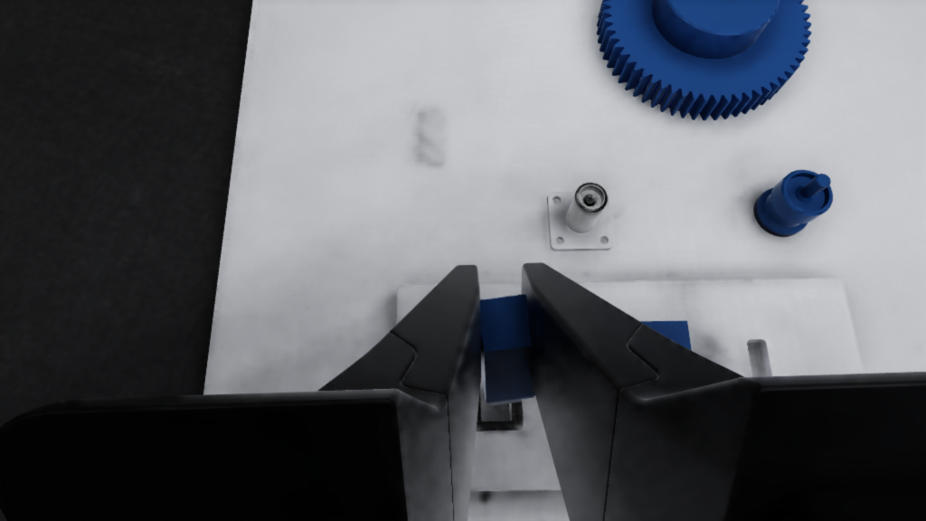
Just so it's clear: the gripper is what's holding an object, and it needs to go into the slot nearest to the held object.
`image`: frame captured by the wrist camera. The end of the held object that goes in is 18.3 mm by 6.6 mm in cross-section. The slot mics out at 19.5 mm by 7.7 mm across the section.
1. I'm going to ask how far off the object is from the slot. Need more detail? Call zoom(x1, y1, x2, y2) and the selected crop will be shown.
zoom(370, 250, 560, 440)
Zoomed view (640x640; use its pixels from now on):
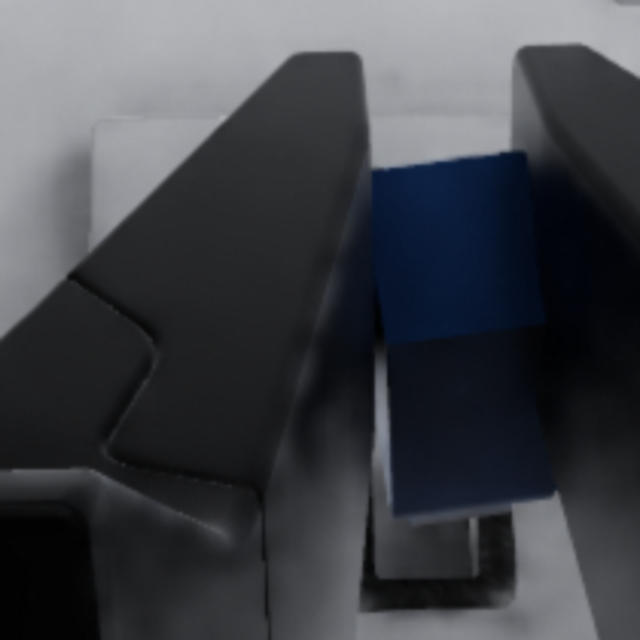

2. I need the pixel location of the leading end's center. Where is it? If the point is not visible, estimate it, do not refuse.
[436, 378]

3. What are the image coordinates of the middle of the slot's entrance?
[423, 441]

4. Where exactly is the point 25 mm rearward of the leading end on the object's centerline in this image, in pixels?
[456, 254]

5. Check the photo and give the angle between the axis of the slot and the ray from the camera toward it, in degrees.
7.0°

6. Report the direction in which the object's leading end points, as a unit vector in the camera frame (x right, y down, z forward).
[0.02, 0.43, 0.90]

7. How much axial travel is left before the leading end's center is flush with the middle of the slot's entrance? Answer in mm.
Can't tell exactly when looking along the axis: roughly 8 to 23 mm. A side view would settle it.

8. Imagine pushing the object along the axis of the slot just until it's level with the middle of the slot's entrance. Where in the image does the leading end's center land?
[424, 411]

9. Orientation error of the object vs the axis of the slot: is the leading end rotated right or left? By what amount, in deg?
Right, 0.6°

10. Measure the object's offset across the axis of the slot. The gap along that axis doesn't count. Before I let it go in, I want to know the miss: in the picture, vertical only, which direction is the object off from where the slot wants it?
Up

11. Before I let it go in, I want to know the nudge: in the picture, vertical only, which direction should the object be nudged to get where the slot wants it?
Down

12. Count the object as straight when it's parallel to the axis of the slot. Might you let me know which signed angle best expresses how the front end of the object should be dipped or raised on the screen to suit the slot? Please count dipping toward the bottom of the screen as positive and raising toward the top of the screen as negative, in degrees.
-6.9°

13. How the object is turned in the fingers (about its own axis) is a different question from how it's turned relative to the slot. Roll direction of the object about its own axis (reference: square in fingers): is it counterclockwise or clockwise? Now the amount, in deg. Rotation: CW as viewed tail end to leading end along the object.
Counterclockwise, 5.9°

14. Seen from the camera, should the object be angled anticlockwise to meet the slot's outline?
No

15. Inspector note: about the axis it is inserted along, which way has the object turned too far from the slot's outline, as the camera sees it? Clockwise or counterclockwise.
counterclockwise
